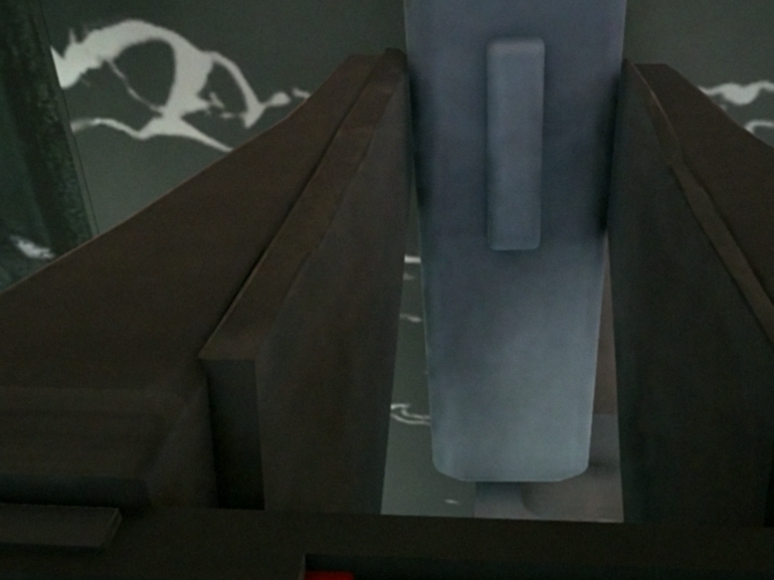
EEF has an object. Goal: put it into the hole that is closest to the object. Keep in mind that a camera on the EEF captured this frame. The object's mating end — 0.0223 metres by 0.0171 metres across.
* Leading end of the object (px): (508, 448)
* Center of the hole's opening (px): (600, 464)
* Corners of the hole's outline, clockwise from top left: (519, 411), (675, 416), (691, 522), (520, 515)
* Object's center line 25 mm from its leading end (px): (509, 313)
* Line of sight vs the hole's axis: 36°
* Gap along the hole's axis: 3.0 mm
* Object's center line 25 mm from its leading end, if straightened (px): (512, 335)
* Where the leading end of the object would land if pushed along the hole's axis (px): (508, 460)

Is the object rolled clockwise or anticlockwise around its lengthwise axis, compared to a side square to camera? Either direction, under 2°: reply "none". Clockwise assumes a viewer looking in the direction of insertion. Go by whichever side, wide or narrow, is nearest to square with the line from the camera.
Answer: Anticlockwise

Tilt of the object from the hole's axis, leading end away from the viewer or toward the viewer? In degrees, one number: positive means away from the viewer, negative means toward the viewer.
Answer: -10

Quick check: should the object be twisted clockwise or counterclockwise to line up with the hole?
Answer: clockwise

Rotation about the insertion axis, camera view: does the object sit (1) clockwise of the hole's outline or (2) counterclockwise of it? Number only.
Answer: 2

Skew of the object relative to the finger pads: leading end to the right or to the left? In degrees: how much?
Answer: 1° right

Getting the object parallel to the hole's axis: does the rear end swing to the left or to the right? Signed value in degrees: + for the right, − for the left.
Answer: 2

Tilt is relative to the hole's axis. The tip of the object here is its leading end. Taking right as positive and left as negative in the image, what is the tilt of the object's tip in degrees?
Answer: 2°

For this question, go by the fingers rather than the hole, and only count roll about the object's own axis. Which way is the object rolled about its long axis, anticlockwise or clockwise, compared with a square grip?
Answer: Anticlockwise
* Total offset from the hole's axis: 13.8 mm
